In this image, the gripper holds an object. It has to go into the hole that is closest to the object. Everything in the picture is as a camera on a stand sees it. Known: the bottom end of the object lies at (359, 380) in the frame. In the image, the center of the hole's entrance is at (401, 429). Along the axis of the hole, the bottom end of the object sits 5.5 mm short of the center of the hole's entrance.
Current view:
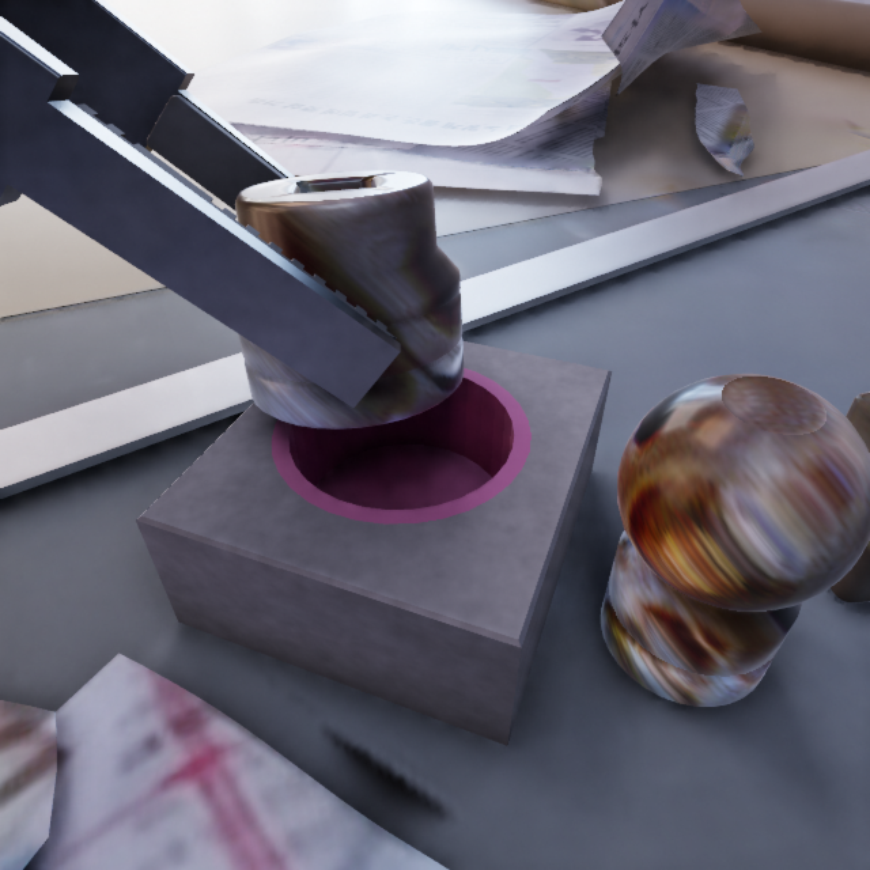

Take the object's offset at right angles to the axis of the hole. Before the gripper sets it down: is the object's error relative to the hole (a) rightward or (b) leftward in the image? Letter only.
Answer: b
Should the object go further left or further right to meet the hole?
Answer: right
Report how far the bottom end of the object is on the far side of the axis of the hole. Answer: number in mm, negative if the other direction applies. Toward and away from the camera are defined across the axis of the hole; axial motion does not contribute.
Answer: 9.8
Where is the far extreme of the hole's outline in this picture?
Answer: (395, 367)
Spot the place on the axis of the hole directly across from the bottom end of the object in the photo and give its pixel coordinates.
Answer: (400, 407)
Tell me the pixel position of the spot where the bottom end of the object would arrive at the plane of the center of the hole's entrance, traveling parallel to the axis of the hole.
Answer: (361, 402)
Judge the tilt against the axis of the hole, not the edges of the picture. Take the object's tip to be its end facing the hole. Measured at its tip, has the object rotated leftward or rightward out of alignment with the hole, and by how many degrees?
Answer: Rightward, 2°
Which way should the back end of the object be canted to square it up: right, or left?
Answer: It should be canted right.
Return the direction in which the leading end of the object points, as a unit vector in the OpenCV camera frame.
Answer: [0.06, 0.87, 0.49]
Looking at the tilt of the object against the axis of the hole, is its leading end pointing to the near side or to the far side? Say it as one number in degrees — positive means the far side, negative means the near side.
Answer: -11
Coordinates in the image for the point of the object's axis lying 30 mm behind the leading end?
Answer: (340, 230)
